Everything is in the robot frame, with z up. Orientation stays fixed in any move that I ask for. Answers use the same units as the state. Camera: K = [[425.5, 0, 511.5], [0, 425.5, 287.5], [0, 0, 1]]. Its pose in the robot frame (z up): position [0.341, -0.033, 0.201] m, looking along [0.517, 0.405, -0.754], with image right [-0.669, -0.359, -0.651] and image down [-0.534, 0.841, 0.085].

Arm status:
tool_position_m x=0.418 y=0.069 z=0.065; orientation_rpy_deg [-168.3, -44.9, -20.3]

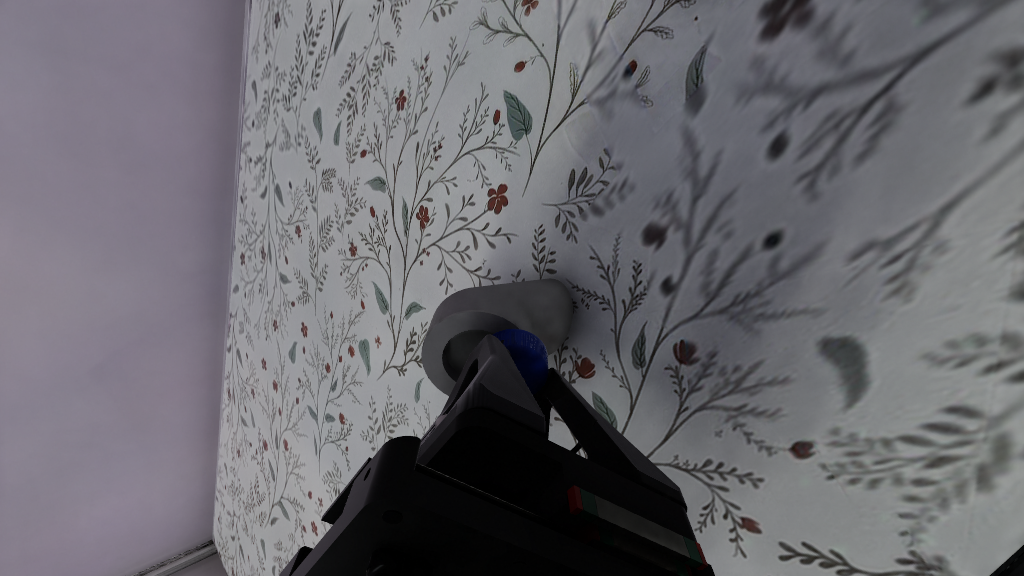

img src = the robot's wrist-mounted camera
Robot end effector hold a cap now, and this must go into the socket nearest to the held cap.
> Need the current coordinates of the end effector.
x=0.418 y=0.069 z=0.065

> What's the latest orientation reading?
[-168.3, -44.9, -20.3]

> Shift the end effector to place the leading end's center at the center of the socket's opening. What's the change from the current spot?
x=0.011 y=0.009 z=0.008

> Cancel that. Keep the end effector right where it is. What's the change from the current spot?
x=0.000 y=0.000 z=0.000
